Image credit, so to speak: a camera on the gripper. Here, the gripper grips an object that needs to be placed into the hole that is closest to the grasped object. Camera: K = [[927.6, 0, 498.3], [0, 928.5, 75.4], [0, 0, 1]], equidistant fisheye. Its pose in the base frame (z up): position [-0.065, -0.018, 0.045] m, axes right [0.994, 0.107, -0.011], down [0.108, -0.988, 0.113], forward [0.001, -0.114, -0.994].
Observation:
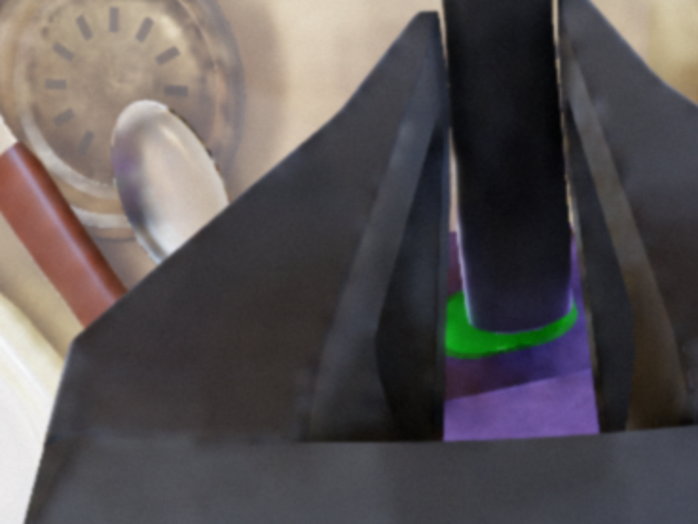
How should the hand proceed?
Tilt the object's rear end 4.7° left and 2.2° away from the camera, pivoting on its leading end. Move the object 3 mm left and 4 mm away from the camera. Then push it straight in.
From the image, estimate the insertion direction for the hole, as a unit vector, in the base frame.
[0.24, -0.89, -0.38]
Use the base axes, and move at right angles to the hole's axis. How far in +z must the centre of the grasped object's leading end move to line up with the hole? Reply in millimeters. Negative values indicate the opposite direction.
-3
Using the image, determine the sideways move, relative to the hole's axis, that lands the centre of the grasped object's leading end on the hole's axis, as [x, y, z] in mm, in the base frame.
[-3.2, 0.5, -3.3]
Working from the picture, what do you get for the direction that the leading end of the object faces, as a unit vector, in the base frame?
[0.16, -0.90, -0.41]
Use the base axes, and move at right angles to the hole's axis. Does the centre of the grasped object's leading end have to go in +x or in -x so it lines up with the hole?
-x
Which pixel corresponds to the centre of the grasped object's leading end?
(519,319)
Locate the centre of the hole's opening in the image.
(502,315)
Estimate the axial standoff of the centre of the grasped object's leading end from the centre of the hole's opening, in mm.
2
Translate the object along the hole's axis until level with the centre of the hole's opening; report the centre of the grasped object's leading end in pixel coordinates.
(521,327)
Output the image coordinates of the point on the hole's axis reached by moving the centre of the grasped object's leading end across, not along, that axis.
(500,307)
